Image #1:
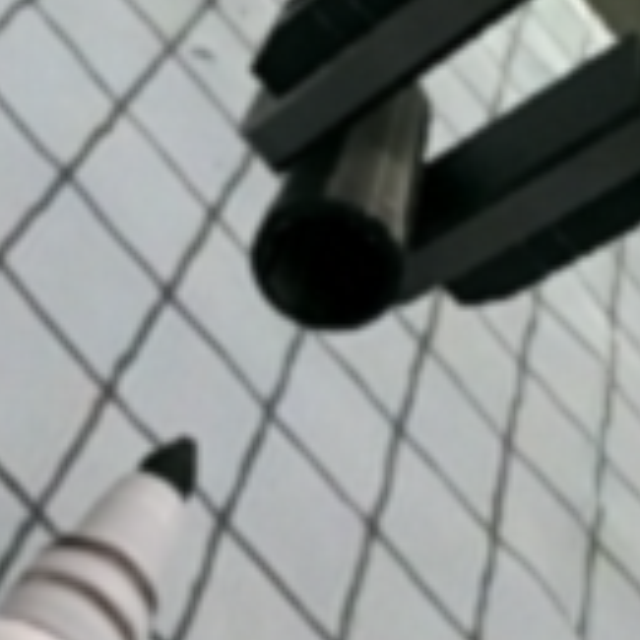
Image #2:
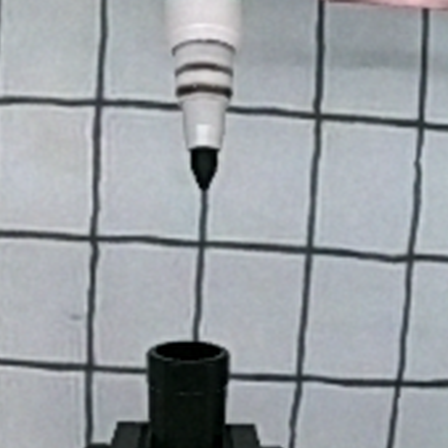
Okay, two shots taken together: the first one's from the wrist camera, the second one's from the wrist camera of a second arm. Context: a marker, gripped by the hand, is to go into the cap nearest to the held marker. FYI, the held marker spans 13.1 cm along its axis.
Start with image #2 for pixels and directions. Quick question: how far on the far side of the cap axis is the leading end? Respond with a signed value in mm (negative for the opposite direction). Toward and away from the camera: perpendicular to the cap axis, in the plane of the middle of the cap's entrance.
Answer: 7.9
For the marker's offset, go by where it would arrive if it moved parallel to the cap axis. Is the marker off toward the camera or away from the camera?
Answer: away from the camera
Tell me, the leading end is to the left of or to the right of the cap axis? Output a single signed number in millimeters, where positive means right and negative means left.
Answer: 2.7
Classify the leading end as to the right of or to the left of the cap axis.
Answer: Right
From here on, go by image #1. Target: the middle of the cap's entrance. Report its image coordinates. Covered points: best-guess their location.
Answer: (324, 269)
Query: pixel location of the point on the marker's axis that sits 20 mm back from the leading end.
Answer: (91, 595)
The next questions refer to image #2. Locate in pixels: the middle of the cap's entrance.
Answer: (188, 350)
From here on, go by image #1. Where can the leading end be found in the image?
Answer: (189, 440)
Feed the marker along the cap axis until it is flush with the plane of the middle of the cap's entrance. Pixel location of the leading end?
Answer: (252, 286)
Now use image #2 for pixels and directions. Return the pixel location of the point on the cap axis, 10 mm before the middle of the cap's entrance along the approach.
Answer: (188, 299)
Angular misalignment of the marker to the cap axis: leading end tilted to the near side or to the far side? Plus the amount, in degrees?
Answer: Near side, 16 deg
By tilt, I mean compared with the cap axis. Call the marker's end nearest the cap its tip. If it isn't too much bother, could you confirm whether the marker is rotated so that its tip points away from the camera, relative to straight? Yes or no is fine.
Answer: No
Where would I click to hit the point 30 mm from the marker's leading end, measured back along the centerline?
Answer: (203, 48)
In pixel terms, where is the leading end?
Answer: (204, 189)
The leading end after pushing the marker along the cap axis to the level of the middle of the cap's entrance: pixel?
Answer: (202, 340)
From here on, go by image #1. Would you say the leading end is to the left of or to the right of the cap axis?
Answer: Left
